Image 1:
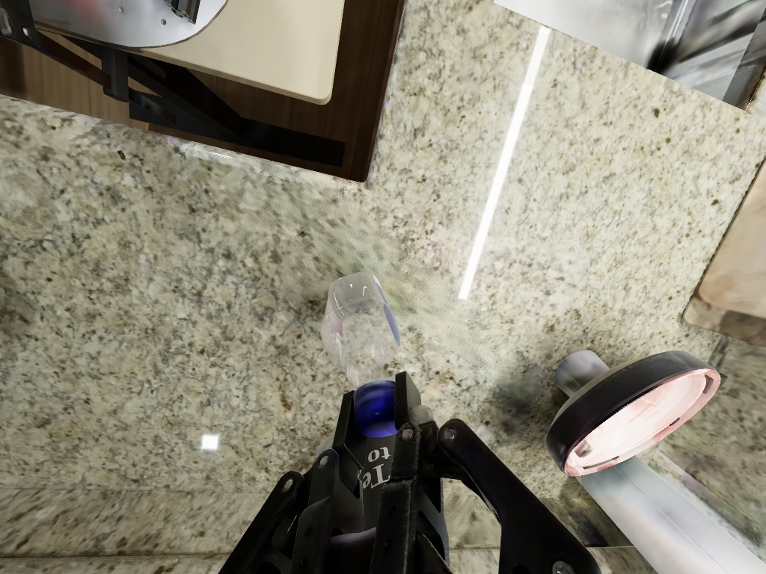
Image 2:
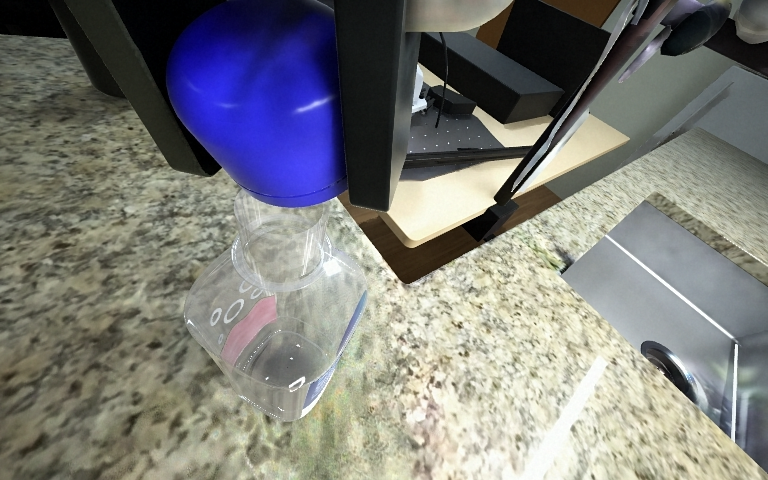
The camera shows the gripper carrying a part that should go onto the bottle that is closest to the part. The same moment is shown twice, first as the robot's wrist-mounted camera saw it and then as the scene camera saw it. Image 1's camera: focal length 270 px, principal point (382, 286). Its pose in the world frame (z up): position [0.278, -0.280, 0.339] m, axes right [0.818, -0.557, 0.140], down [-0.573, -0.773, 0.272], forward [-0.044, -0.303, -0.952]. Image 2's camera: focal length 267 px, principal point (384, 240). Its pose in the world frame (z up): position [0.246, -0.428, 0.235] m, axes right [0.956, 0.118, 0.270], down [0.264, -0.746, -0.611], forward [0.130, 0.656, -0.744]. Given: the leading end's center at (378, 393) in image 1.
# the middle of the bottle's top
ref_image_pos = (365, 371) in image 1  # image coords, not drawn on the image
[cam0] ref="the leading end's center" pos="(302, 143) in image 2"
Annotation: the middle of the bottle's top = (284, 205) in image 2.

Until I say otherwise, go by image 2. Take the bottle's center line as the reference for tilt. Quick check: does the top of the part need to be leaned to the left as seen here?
No.
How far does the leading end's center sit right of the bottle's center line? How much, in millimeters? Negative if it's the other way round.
+4
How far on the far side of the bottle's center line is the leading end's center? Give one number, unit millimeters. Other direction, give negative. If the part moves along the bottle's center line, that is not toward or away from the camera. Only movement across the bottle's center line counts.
-5
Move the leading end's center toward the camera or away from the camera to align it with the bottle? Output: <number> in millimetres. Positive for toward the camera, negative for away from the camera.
-5
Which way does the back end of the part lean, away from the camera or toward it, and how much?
Toward the camera, 16.1 degrees.
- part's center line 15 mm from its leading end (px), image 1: (381, 418)
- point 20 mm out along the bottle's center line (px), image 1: (367, 390)
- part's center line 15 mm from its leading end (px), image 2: (272, 78)
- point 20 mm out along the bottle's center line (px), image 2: (283, 142)
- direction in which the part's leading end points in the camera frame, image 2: [0.03, 0.35, 0.94]
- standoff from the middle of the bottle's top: 24 mm
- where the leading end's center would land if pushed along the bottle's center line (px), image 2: (299, 218)
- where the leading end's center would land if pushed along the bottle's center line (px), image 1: (374, 370)
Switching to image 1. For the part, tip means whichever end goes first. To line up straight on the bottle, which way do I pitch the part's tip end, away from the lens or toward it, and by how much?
Away from the lens, 25.4°
